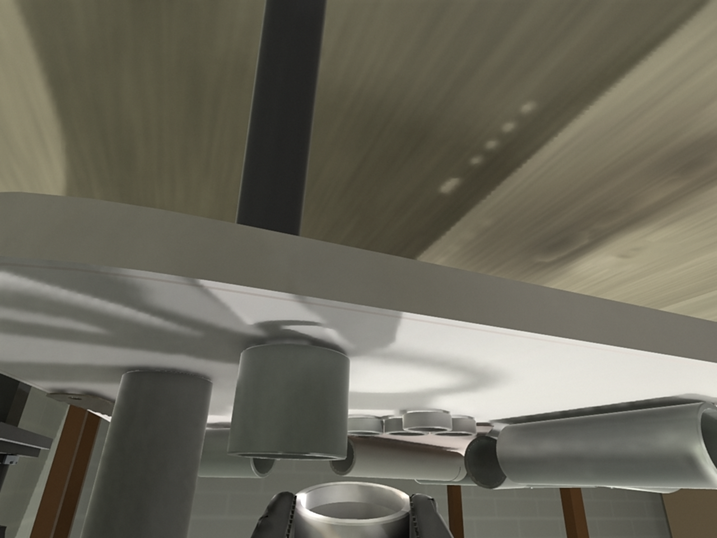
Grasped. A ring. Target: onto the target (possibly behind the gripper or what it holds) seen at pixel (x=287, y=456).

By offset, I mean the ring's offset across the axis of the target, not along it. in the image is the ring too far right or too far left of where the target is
too far right
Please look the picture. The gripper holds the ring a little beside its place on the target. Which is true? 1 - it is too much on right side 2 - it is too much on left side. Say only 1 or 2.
1
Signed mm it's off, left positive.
-14.7 mm
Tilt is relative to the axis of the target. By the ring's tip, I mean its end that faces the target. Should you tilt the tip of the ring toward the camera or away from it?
away
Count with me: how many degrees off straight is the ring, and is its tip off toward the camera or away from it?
16 degrees, toward the camera.
